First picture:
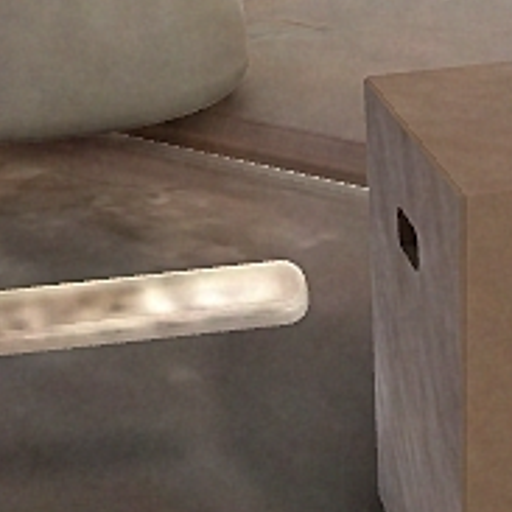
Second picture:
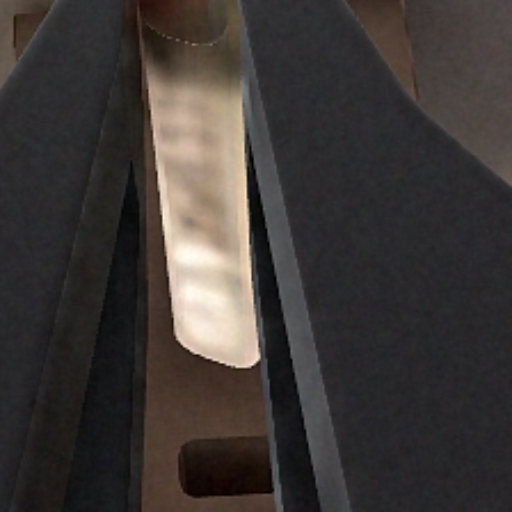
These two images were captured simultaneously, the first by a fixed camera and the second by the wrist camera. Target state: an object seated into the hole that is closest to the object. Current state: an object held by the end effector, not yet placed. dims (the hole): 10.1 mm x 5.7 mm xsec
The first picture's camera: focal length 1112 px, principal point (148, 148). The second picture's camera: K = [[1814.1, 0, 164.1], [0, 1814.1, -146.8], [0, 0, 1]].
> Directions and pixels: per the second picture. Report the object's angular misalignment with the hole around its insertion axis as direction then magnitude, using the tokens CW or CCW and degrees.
CW 23.3

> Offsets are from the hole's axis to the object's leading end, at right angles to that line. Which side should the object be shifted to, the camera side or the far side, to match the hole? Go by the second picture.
The camera side, 5.5 mm.

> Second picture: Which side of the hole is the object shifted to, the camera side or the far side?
The far side, 5.5 mm.

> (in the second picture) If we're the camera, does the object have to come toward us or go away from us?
toward us
